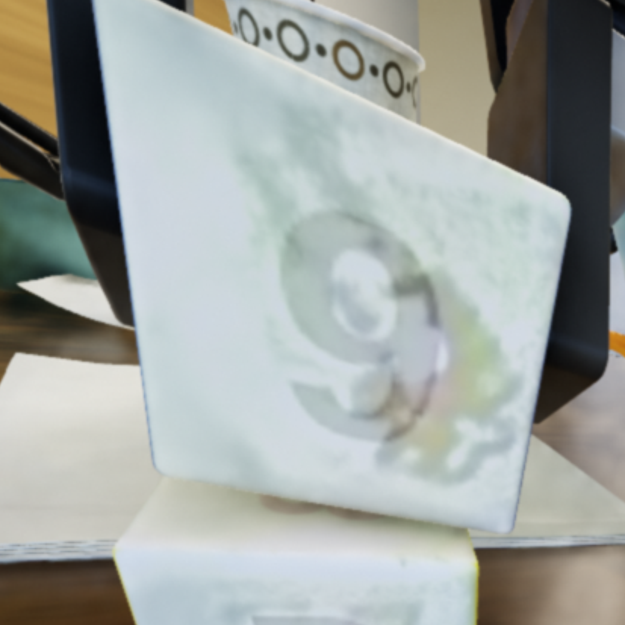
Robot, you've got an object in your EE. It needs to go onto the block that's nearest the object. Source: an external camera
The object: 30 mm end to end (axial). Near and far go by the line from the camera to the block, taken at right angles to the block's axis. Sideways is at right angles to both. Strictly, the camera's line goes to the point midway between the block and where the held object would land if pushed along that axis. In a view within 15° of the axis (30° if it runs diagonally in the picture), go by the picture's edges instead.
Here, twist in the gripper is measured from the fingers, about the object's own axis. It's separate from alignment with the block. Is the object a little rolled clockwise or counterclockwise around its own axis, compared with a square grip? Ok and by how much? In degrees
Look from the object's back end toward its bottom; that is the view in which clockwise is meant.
clockwise, 8°
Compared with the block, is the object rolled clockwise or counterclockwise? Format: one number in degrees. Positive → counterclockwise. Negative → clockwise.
-1
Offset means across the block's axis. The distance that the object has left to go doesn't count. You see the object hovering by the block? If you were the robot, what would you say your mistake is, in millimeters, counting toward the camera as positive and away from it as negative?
-4 mm
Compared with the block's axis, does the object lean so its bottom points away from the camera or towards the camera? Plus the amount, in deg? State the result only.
towards, 1°
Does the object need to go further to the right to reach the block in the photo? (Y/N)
N
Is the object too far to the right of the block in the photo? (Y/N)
Y
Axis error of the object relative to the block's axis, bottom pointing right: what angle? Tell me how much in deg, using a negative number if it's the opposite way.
-7
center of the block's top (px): (320, 497)
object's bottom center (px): (359, 465)
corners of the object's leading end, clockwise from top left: (219, 397), (480, 457), (514, 540), (150, 479)
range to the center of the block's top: 7.9 cm
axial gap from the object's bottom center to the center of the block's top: 3 mm
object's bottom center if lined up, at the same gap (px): (317, 473)
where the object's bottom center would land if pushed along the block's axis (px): (362, 488)
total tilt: 7°
